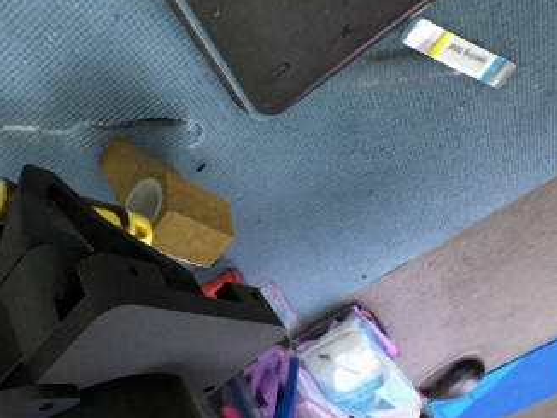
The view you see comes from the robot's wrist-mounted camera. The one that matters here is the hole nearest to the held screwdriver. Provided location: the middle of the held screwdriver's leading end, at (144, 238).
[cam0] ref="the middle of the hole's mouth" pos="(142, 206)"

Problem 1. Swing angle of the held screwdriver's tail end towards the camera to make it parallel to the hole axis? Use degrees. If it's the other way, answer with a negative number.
-6
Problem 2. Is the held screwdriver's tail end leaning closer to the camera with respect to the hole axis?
Yes
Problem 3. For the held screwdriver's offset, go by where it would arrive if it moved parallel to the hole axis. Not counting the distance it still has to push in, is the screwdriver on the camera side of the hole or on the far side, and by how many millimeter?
On the camera side, 17 mm.
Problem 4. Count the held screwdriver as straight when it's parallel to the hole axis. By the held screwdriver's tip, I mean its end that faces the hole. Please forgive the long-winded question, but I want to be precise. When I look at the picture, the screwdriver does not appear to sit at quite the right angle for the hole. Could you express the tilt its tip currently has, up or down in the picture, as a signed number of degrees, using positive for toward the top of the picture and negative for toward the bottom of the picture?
+4°
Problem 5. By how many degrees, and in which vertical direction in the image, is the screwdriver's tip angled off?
4° up
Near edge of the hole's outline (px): (156, 210)
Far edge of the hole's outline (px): (129, 201)
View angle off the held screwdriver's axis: 48 degrees
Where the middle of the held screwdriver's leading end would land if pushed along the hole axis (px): (148, 239)
